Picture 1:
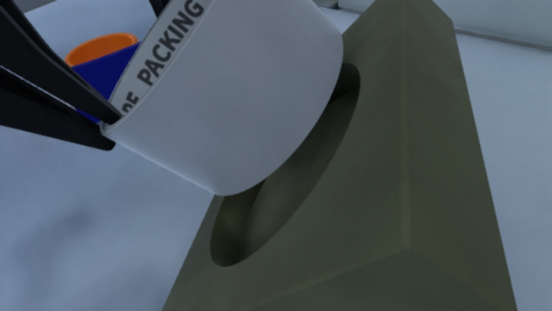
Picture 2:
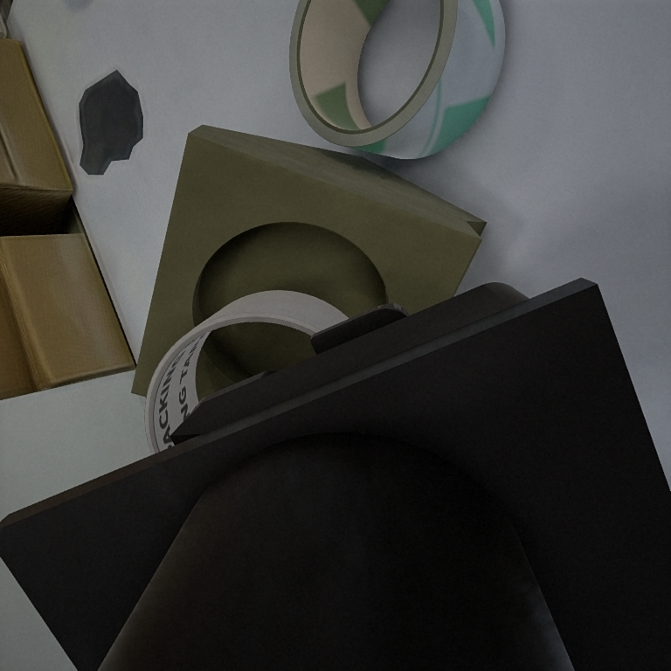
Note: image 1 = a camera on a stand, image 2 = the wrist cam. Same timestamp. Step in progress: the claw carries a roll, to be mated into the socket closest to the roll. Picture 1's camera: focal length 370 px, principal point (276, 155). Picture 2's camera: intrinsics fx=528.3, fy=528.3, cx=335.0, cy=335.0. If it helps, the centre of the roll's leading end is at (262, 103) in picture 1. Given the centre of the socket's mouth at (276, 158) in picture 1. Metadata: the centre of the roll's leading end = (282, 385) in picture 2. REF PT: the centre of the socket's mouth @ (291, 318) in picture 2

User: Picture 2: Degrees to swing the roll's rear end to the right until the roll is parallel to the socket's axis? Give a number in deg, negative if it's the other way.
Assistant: 7.0

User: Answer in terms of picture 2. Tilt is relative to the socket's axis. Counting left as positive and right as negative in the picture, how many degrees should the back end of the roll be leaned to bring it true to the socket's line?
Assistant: -7.0°
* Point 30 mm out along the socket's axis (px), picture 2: (288, 353)

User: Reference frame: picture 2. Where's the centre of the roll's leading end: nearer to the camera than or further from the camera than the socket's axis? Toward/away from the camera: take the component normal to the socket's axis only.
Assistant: Further

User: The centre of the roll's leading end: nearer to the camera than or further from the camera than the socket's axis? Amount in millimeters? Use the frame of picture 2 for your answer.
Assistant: Further, 26.9 mm
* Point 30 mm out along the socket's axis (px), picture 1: (206, 110)

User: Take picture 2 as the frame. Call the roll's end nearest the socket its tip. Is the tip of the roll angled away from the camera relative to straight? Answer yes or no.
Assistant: yes
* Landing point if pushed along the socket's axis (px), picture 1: (284, 120)
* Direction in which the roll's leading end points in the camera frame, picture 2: [0.06, -0.24, 0.97]
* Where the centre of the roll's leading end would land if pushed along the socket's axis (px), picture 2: (283, 371)
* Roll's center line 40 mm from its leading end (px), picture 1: (180, 42)
